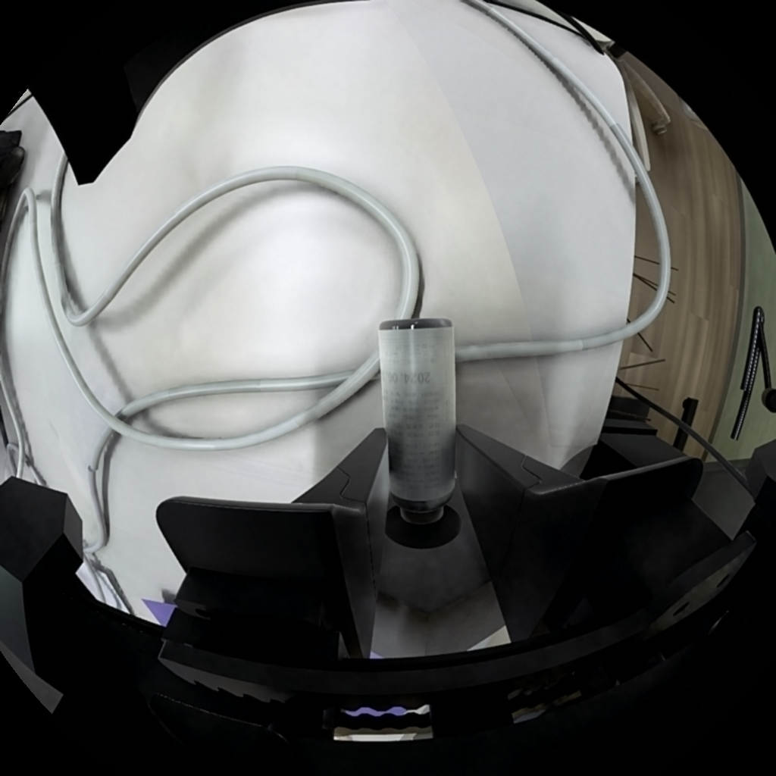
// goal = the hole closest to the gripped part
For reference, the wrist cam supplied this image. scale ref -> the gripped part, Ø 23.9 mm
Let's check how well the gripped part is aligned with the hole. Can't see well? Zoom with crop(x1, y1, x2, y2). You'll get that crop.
crop(240, 250, 570, 580)
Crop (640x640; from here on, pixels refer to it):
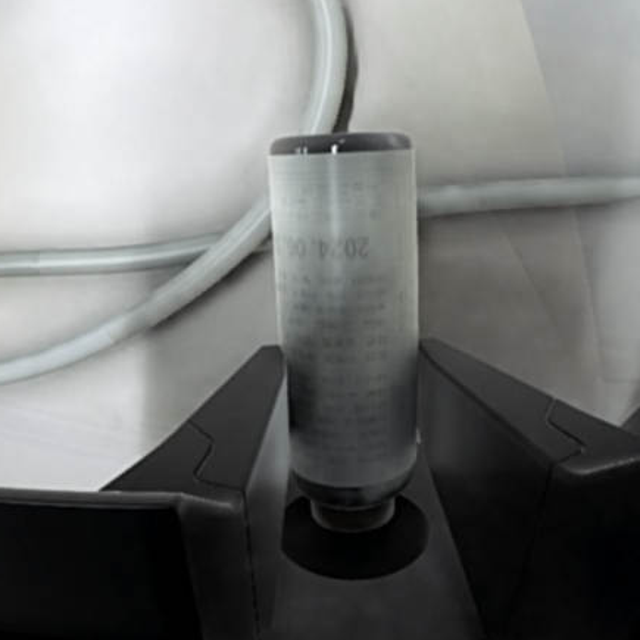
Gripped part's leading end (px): [352, 509]
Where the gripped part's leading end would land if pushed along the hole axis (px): [352, 517]
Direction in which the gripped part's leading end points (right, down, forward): [0.06, 0.98, 0.20]
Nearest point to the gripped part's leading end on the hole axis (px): [353, 519]

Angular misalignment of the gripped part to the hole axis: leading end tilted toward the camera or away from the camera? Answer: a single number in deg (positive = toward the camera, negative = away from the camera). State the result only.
3

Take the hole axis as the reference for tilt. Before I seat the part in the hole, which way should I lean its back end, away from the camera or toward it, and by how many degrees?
Toward the camera, by 3 degrees.

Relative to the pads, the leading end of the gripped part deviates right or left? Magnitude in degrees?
Right, 1 deg
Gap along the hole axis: 2.2 mm
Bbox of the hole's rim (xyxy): [275, 485, 430, 580]
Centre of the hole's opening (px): [352, 528]
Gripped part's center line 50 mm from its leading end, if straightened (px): [357, 257]

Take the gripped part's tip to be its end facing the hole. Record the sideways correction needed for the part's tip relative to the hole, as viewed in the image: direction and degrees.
Left, 2°

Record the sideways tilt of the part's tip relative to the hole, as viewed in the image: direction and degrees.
Right, 2°
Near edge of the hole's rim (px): [350, 580]
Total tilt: 4 deg
